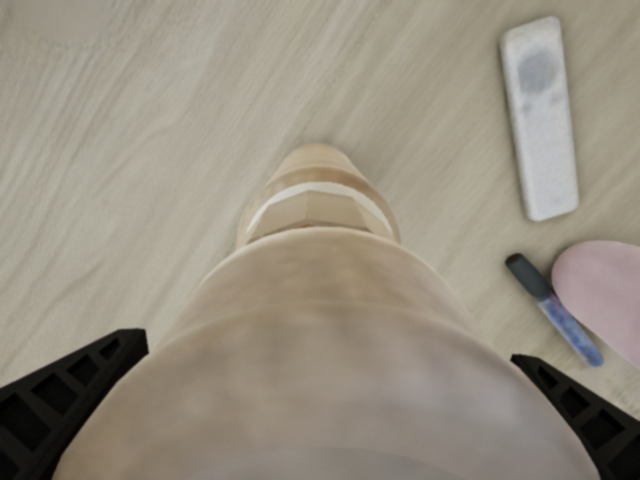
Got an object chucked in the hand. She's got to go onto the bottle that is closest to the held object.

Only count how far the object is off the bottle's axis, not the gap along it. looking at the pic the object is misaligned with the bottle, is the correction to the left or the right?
to the left

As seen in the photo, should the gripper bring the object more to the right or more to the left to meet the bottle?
It should bring it more to the left.

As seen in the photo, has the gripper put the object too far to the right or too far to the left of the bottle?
It has put it too far to the right.
